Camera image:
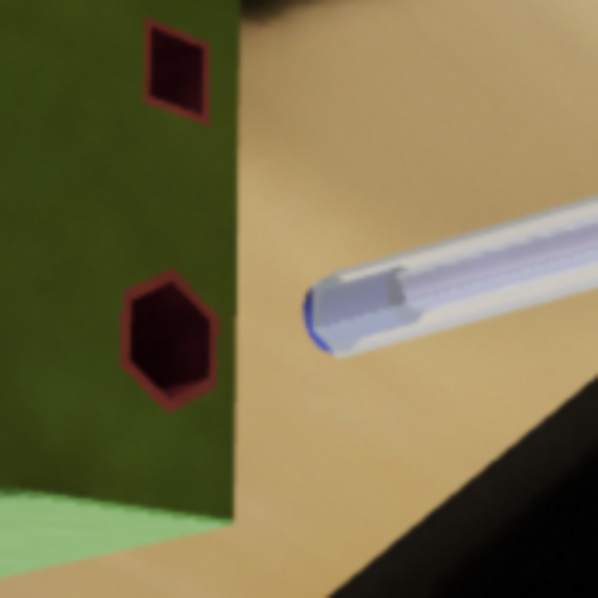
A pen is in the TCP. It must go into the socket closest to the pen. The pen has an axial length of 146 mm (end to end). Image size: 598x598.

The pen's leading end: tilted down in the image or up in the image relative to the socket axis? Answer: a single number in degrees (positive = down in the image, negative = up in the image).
1
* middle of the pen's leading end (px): (324, 322)
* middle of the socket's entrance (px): (171, 339)
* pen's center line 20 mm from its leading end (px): (508, 270)
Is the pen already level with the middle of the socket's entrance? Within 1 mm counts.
no
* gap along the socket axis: 18.7 mm
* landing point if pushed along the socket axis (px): (163, 364)
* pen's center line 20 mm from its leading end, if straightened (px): (509, 274)
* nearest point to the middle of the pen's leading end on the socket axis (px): (331, 297)
